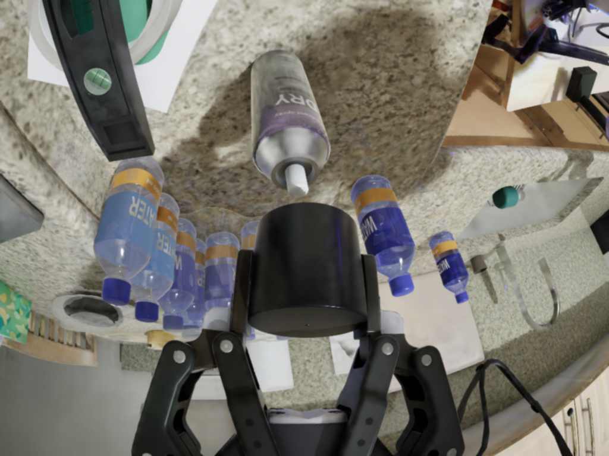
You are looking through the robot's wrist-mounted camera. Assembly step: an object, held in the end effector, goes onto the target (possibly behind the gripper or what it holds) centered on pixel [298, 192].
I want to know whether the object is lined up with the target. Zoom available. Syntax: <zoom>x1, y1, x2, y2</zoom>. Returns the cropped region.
<zoom>230, 140, 390, 300</zoom>
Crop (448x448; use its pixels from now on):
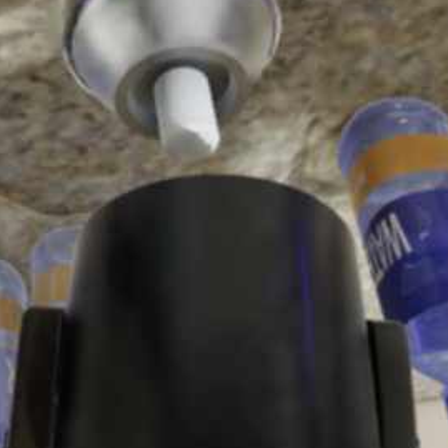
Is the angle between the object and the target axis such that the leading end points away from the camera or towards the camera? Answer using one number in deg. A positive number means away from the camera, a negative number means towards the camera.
+5
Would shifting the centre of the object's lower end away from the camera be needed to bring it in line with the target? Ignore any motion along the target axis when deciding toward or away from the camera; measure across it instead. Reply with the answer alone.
yes
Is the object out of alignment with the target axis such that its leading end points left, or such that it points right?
right
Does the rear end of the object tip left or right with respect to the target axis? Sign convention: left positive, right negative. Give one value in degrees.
+8
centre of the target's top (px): (191, 146)
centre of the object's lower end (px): (215, 266)
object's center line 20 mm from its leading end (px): (215, 365)
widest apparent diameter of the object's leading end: 282 px
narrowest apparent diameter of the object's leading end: 161 px
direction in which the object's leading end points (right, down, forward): [0.00, -0.81, 0.58]
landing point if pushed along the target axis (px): (192, 138)
